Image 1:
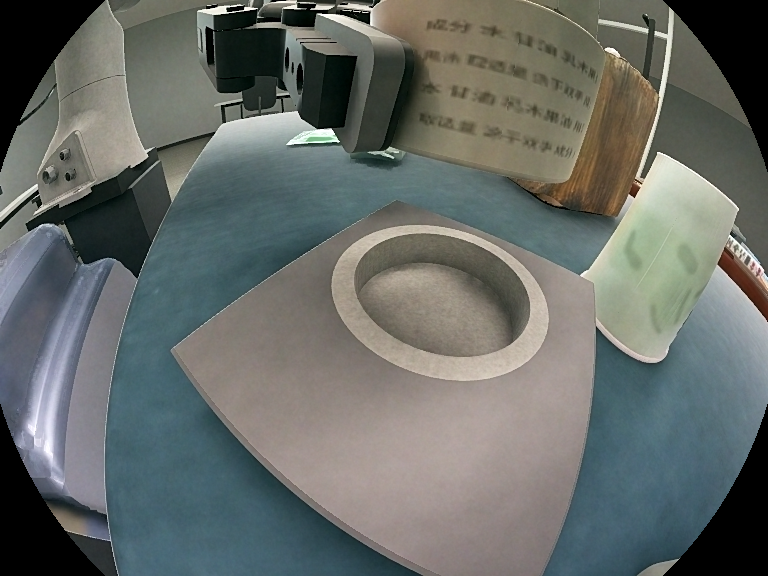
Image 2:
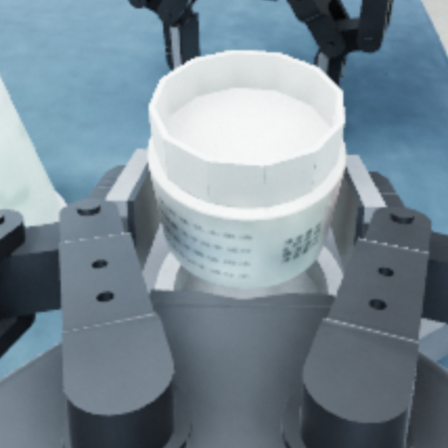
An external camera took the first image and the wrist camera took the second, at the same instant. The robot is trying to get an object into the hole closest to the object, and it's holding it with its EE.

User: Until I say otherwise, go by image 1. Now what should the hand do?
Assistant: Move the object 1.5 mm right and 4.7 mm to the near side. Then guide it straight in.

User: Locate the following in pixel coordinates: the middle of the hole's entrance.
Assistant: (446, 280)

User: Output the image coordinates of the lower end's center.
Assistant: (471, 146)

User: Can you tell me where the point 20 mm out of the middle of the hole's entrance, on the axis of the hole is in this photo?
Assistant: (461, 220)

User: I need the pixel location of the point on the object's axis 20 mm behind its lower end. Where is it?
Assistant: (484, 68)

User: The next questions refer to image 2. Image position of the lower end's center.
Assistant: (245, 220)

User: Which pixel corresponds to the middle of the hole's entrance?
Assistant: (250, 286)

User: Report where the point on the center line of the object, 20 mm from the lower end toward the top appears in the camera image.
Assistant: (246, 171)

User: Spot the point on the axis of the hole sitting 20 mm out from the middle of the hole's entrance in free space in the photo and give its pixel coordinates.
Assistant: (252, 249)

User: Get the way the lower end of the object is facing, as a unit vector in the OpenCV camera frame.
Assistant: [-0.01, 0.78, 0.63]

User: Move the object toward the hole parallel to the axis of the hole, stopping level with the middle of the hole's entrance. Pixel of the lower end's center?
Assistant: (243, 296)

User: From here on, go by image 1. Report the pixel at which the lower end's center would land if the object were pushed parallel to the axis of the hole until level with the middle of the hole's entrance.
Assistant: (443, 270)

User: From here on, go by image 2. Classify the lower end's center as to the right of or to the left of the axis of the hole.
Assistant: left

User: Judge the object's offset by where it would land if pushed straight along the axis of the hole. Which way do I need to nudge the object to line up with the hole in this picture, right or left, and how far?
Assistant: Right, 2.3 mm
